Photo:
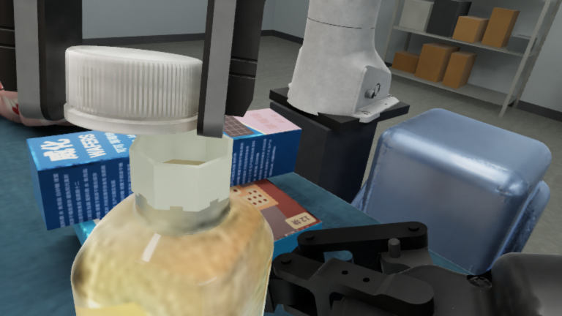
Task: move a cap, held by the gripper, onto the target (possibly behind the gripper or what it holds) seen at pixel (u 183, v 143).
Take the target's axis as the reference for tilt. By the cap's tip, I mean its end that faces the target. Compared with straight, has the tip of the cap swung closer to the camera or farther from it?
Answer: closer
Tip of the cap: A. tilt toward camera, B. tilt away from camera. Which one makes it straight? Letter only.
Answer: B
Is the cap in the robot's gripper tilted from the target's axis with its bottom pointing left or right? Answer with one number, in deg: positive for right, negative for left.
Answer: -3
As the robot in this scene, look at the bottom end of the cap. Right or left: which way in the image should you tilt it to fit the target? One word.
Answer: right
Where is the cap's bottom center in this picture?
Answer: (138,118)
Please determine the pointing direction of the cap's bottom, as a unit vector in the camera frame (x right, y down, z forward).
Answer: [-0.13, 0.95, 0.30]
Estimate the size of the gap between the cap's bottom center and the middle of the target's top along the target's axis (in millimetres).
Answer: 7.4 mm
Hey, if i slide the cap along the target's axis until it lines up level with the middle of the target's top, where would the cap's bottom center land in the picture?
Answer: (139,141)
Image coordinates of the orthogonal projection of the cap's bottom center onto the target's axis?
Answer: (183,120)
